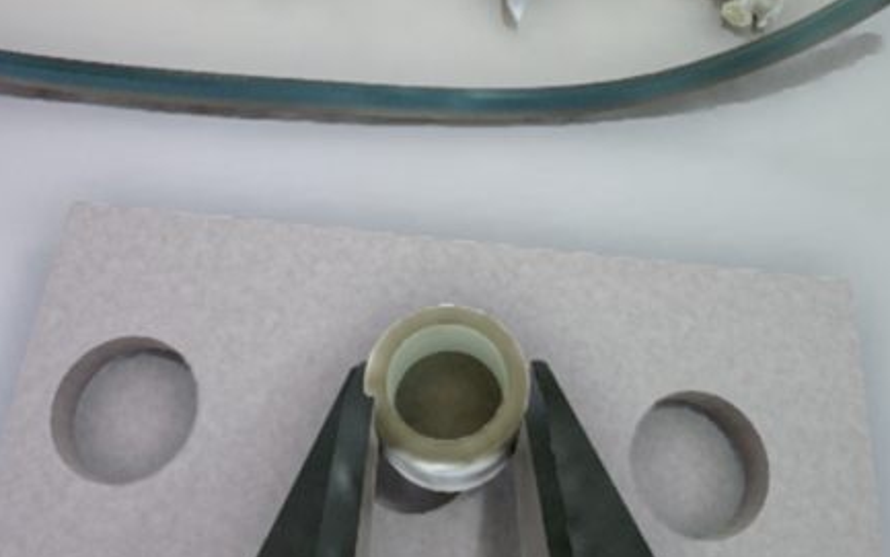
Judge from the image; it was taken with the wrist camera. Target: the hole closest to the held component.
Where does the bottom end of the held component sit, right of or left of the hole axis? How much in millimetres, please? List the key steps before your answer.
Bottom at [450, 420], hole at [414, 435]
Gap along the axis ≈ 7.1 mm
Pushed straight in, it lands at [446, 427]
Its miss has a component of 32.1 px right
Scale that way ≈ 9.21 px/mm
Offset = 32.1 / 9.21 = 3.5 mm
Answer: 3.5 mm right

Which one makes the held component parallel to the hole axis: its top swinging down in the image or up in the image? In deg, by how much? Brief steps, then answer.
Bottom at [450, 420]
10 mm back along its center line: [447, 386]
If it were straight, that would be at [456, 408]
The difference has a component of 22.4 px up in the image
At about 11.44 px/mm, that's 22.4 / 11.44 = 2.0 mm
Its top leans asin(2.0 / 10) = 12° that way, so its bottom points down in the image
Answer: 12° down

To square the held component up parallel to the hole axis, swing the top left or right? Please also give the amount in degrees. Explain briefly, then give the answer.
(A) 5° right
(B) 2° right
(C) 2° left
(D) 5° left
Bottom at [450, 420]
10 mm back along its center line: [447, 386]
If it were straight, that would be at [456, 408]
The difference has a component of 8.8 px left
At about 11.05 px/mm, that's 8.8 / 11.05 = 0.8 mm
Its top leans asin(0.8 / 10) = 5° that way, so its bottom points right
Answer: A

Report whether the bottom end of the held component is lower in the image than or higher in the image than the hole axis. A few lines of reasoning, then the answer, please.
Bottom at [450, 420], hole at [414, 435]
Gap along the axis ≈ 7.1 mm
Pushed straight in, it lands at [446, 427]
Its miss has a component of 9.0 px up in the image
Scale that way ≈ 9.67 px/mm
Offset = 9.0 / 9.67 = 0.9 mm
Answer: higher
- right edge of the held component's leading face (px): [521, 418]
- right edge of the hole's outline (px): [485, 436]
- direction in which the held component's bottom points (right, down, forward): [0.02, 0.57, 0.82]
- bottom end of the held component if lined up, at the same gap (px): [415, 429]
